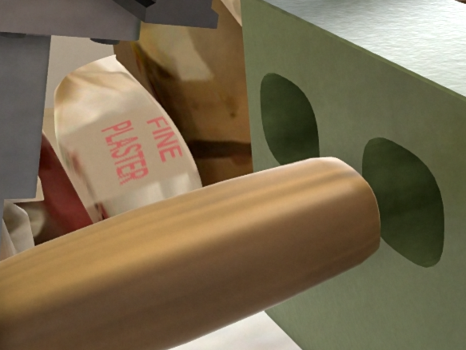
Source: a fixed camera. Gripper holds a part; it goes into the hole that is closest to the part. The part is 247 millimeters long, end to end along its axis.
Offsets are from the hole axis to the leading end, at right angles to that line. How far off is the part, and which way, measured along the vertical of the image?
2.7 mm toward the top
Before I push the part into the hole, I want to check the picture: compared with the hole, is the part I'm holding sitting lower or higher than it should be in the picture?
higher
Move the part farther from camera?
Yes
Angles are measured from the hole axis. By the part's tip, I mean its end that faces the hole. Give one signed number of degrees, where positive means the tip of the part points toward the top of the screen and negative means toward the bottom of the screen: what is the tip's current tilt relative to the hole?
2.5
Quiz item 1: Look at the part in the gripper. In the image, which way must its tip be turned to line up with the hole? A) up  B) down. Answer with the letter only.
B
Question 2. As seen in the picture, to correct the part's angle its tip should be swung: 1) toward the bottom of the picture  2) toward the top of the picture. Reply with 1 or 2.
1
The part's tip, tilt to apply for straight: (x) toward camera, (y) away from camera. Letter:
y
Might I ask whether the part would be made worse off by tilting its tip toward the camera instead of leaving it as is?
Yes
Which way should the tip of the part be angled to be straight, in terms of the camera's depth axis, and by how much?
Away from the camera, 3.7°
